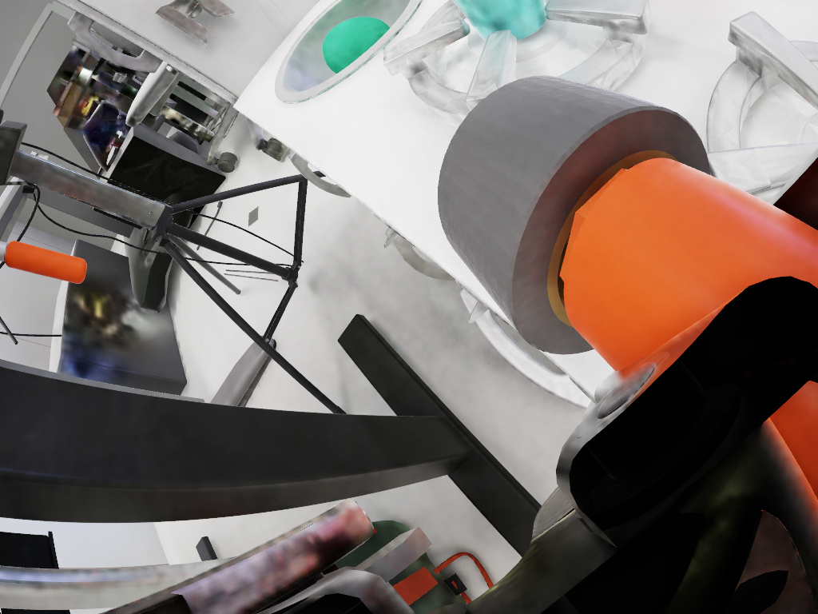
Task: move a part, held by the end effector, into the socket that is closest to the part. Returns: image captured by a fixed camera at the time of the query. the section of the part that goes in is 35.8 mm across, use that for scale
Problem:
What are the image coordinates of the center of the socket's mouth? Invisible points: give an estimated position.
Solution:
(629, 247)
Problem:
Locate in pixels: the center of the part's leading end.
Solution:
(623, 244)
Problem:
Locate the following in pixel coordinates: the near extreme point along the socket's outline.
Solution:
(581, 212)
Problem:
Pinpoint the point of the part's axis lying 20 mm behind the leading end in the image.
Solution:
(703, 302)
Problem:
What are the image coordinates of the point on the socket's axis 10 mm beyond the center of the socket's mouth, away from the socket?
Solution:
(663, 274)
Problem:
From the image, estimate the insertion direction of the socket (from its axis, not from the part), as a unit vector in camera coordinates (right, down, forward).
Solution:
[-0.30, -0.59, 0.75]
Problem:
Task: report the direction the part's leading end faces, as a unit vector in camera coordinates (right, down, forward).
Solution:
[-0.27, -0.54, 0.80]
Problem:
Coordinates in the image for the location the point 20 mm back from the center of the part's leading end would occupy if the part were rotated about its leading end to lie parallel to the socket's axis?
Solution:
(702, 309)
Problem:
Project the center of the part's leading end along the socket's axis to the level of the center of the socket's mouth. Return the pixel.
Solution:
(611, 234)
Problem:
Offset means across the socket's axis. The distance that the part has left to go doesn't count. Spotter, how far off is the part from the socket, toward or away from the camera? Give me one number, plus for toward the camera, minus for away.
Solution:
+7.7 mm
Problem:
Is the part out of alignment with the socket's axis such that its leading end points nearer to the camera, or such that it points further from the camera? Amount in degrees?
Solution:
3.4° further
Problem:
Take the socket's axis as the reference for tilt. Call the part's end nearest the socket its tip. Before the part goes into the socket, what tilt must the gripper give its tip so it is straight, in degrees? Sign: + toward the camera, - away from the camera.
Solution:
+3.4°
